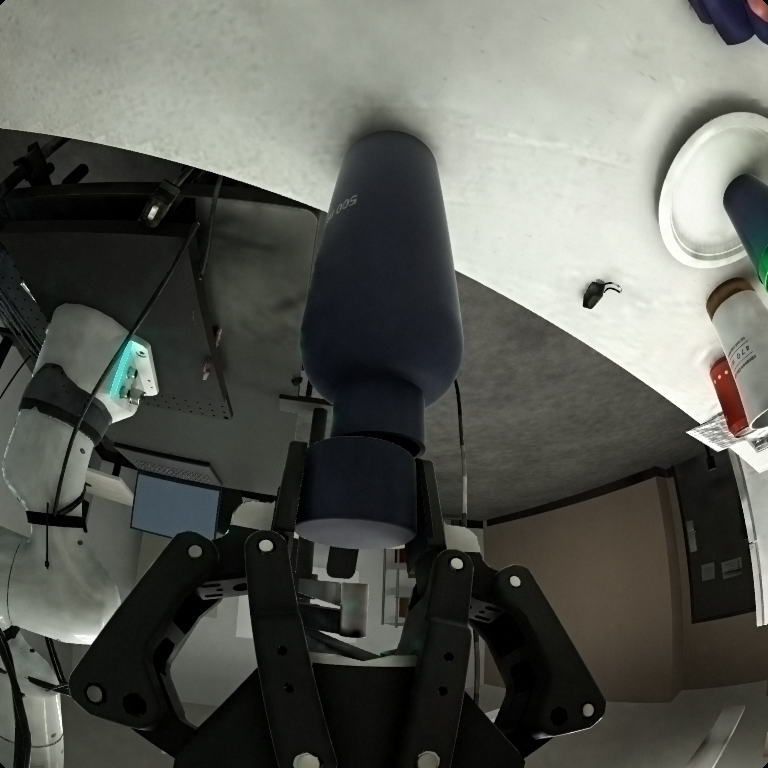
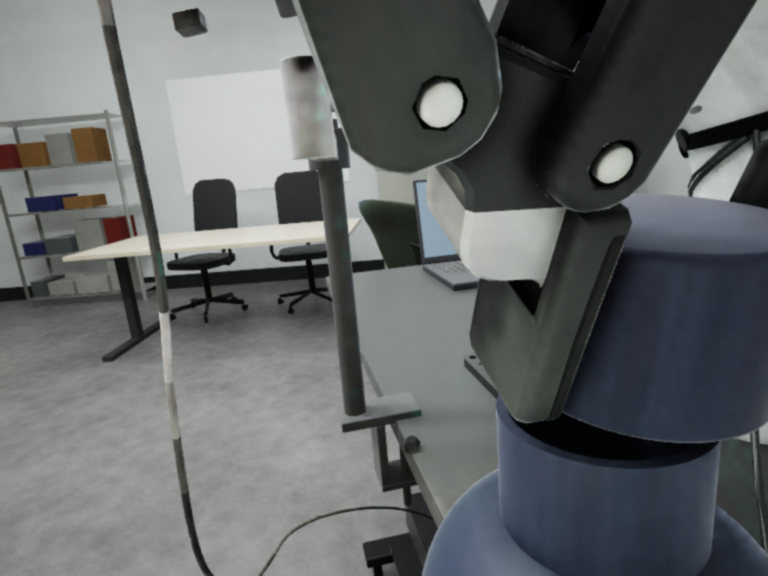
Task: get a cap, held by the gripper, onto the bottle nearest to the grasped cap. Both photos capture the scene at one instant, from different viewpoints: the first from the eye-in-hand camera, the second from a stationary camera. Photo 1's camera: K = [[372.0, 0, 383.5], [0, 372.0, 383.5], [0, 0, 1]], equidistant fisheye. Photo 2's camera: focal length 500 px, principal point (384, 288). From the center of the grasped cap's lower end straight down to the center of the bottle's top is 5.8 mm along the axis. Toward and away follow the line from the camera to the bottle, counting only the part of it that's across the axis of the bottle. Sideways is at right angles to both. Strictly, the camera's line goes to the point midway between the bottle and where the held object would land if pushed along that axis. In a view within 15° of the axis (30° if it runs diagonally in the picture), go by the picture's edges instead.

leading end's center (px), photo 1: (358, 463)
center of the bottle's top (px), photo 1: (377, 449)
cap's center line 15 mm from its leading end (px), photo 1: (356, 501)
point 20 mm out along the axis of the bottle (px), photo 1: (375, 501)
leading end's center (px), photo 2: (630, 369)
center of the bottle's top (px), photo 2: (599, 407)
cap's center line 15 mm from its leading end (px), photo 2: (643, 292)
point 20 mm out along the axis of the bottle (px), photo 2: (602, 300)
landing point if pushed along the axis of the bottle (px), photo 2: (629, 399)
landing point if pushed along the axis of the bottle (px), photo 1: (359, 448)

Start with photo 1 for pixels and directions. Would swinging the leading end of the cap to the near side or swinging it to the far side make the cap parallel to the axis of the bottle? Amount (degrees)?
8° to the near side

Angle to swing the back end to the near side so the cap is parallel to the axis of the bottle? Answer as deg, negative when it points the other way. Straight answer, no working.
-8

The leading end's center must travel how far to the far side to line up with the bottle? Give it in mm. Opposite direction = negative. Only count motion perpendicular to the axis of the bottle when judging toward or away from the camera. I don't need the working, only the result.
0.3

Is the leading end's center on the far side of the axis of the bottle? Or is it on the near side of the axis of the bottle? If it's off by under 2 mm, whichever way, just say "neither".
neither

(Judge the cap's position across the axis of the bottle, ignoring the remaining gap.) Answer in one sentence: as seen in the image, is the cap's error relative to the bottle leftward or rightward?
Its error is leftward.

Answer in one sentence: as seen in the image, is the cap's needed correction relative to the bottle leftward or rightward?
Its needed correction is rightward.

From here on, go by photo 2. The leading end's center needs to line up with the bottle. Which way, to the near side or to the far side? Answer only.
near side

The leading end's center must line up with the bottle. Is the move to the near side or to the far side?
near side

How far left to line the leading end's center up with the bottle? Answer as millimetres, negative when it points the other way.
4.8

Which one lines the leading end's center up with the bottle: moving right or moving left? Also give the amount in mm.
4.8 mm left
